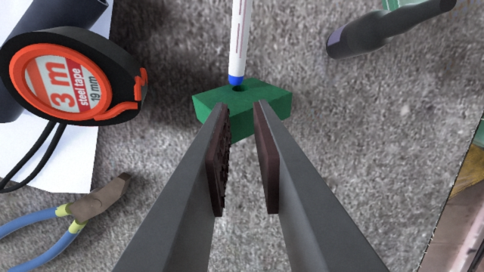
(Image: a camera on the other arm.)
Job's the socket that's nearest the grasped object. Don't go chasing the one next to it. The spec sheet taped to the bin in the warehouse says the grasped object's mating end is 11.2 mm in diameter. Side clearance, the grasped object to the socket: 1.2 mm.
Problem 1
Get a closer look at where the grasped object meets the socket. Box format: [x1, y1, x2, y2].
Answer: [170, 10, 270, 110]
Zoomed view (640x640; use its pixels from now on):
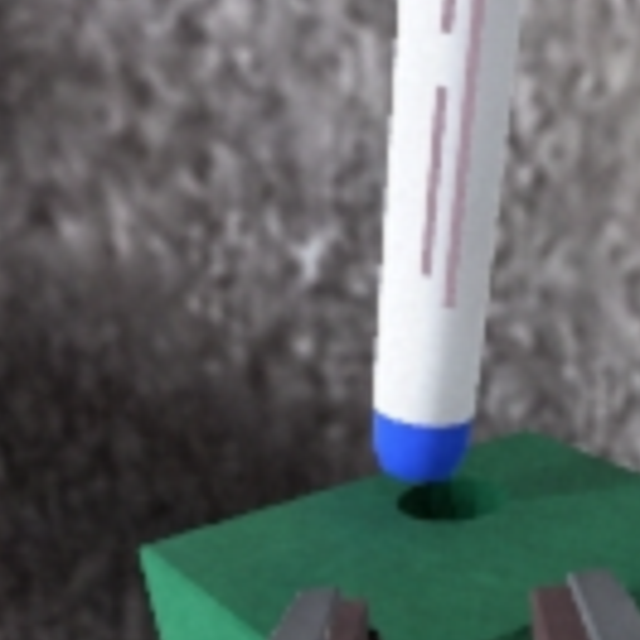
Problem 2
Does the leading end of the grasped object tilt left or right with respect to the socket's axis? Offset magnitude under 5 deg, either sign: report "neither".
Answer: Left
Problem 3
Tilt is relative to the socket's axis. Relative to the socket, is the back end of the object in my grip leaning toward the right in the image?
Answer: Yes
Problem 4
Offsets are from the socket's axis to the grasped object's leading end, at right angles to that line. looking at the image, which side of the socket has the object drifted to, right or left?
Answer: left
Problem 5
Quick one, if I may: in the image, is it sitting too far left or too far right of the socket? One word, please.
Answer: left
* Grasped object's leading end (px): [417, 481]
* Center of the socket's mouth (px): [452, 499]
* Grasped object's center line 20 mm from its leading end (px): [433, 303]
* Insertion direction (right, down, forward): [0.06, 0.80, 0.59]
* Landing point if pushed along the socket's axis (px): [419, 504]
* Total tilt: 9.9 deg
